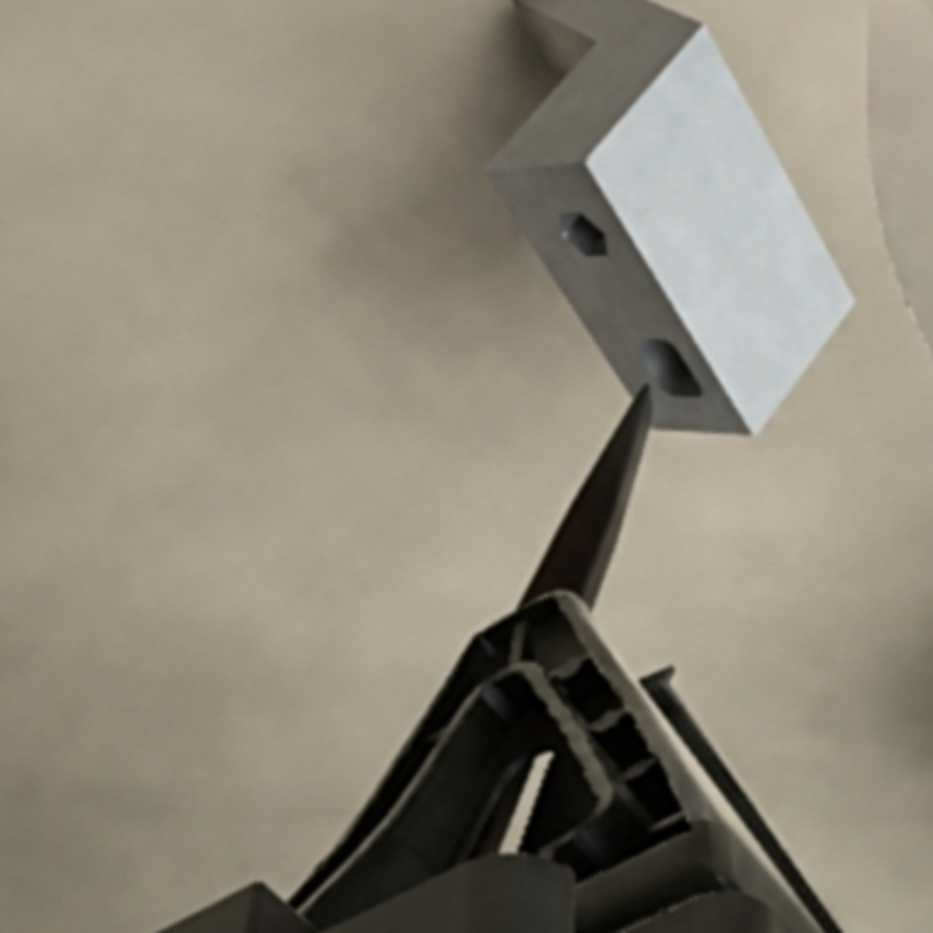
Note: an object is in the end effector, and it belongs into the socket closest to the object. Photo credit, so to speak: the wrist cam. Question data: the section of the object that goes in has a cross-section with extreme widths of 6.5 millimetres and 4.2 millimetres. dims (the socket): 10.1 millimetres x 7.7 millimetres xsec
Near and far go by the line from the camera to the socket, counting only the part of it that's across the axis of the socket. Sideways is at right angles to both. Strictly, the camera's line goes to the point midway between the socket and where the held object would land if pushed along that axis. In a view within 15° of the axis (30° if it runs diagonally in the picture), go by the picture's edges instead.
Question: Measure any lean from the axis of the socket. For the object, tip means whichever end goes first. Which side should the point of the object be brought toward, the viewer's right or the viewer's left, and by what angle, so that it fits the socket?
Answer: The viewer's right, 10.7°
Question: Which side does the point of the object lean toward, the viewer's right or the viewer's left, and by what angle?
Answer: The viewer's left, 10.7°
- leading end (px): (648, 398)
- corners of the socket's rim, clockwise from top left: (628, 338), (670, 338), (707, 397), (665, 396)
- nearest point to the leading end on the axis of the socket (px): (652, 387)
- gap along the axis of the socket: 3.6 mm
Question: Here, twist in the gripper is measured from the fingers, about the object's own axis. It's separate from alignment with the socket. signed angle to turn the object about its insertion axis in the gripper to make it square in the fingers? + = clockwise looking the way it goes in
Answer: -29.8°
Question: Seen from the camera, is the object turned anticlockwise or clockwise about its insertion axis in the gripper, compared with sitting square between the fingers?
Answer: Clockwise
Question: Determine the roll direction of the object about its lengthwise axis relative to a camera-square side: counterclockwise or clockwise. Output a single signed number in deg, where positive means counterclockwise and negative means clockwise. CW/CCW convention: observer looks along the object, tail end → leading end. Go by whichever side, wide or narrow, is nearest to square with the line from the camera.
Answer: 23.0
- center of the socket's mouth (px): (668, 368)
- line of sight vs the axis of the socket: 59.4 degrees
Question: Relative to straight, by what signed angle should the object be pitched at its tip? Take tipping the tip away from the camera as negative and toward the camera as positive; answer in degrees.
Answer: +13.2°
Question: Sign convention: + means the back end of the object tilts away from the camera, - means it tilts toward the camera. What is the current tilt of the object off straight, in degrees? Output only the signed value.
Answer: -13.2
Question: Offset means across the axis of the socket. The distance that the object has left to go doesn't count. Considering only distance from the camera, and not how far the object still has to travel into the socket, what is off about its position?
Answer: It is too far from the camera
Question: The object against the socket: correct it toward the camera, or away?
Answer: toward the camera
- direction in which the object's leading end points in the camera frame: [0.31, -0.75, 0.59]
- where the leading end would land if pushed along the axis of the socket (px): (663, 378)
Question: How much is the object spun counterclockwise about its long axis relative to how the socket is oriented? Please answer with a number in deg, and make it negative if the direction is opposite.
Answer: -24.2
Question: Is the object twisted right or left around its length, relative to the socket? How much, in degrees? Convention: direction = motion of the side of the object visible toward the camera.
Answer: right, 24.2 degrees
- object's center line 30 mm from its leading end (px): (572, 571)
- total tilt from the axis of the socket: 16.9 degrees
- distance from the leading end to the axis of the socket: 2.8 mm
